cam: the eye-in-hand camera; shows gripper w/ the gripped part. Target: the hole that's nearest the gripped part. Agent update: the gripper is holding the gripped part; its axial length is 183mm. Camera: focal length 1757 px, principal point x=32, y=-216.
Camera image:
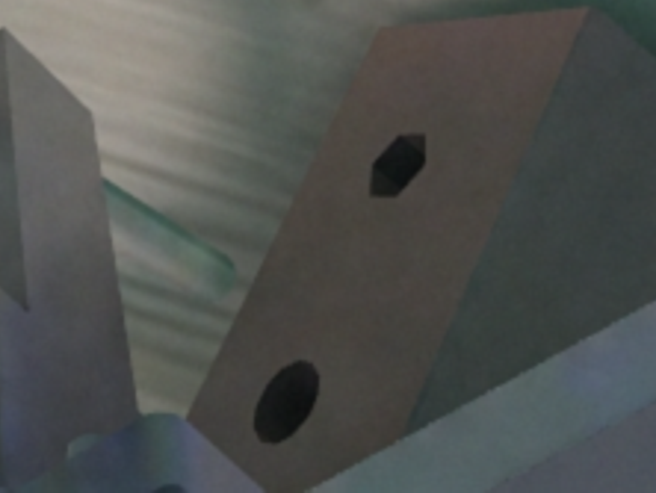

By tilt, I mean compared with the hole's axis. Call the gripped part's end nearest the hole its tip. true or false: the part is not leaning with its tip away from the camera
false
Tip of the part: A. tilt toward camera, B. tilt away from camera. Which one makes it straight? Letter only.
A
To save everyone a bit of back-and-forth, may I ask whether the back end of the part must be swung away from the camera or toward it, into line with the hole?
Away
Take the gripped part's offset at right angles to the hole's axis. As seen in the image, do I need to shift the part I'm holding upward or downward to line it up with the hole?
downward
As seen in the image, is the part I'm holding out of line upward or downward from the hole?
upward
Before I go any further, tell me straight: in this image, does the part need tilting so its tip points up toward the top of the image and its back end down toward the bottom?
No
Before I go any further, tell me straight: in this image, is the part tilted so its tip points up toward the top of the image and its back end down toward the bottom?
Yes
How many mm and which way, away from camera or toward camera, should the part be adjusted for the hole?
8.6 mm toward the camera.
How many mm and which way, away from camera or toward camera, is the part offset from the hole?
8.6 mm away from the camera.
